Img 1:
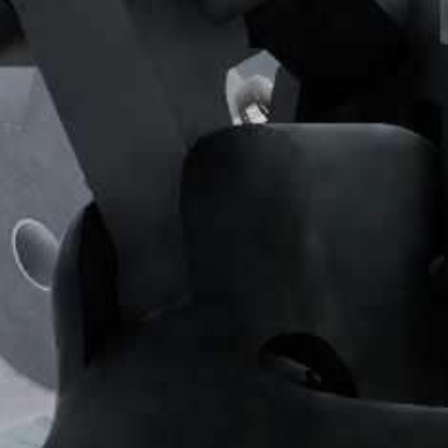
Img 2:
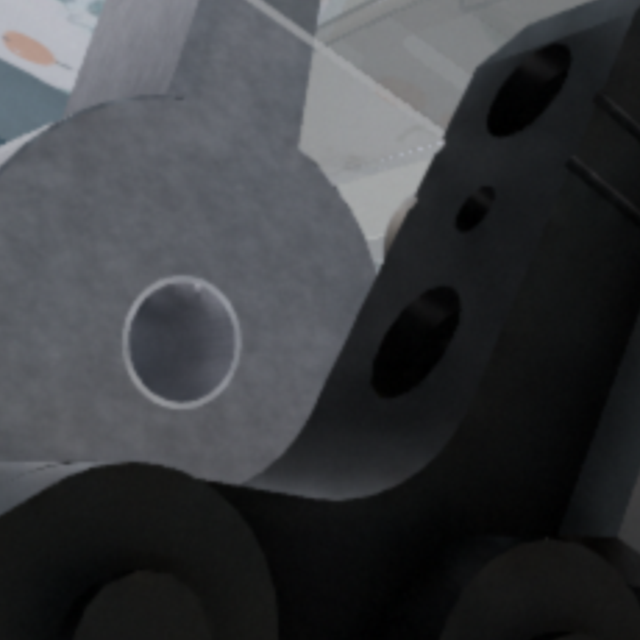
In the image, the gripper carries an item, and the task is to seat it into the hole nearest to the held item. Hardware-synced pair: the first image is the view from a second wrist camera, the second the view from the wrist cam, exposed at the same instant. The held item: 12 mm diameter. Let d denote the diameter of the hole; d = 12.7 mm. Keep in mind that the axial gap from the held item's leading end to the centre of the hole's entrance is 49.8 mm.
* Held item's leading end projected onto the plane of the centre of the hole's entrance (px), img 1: [27, 234]
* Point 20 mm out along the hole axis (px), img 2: [277, 329]
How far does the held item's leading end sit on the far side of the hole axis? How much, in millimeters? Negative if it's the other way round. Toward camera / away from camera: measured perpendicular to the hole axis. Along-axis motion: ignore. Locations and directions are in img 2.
-2.3
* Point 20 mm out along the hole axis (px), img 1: [123, 213]
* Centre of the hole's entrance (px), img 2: [183, 341]
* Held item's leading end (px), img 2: [433, 265]
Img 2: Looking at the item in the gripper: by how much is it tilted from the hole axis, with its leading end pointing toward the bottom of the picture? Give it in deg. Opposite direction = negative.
7
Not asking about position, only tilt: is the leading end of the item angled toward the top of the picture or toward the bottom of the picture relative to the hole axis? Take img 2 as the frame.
Down
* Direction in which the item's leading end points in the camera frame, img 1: [-0.83, 0.54, 0.15]
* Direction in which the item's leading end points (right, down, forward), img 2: [-0.62, 0.32, 0.72]
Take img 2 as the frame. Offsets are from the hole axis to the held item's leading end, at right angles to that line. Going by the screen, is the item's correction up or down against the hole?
The correction is down on the screen.
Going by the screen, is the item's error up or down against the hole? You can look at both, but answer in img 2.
The error is up on the screen.
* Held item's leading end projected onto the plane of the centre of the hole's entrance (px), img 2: [159, 311]
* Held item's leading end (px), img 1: [250, 120]
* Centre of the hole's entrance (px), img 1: [39, 255]
